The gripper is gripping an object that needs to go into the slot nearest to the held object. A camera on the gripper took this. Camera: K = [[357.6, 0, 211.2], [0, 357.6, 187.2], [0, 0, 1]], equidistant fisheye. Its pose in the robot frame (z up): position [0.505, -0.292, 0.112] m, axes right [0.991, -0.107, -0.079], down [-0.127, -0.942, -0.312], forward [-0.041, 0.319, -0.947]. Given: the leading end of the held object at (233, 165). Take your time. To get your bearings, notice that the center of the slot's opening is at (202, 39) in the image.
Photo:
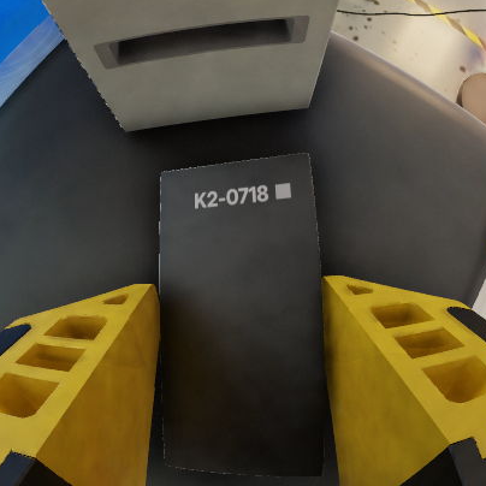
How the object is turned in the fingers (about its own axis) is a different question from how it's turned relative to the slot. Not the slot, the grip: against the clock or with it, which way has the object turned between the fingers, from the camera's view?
against

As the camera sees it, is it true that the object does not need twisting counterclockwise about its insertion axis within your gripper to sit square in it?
Yes

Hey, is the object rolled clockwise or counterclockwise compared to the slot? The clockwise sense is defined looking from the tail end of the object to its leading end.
counterclockwise

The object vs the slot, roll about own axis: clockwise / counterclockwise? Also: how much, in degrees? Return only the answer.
counterclockwise, 13°

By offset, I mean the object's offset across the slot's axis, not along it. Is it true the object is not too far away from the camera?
No

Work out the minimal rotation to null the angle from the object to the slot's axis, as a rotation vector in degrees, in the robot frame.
[0, 0, 5]

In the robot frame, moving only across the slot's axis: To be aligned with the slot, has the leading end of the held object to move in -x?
yes

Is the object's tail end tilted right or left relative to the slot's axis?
left

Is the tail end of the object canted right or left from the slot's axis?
left

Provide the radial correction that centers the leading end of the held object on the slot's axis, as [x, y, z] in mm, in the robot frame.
[-4.0, 0.0, 27.7]

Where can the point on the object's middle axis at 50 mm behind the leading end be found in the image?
(240, 341)

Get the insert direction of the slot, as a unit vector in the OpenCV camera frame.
[-0.11, -0.94, 0.32]

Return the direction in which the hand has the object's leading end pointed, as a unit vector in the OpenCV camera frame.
[-0.02, -0.95, 0.31]

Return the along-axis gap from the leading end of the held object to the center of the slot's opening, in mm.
24.7 mm

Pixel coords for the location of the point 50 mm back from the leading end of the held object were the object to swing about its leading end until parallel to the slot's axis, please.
(256, 340)

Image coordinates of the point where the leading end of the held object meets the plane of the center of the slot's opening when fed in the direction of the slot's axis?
(223, 95)
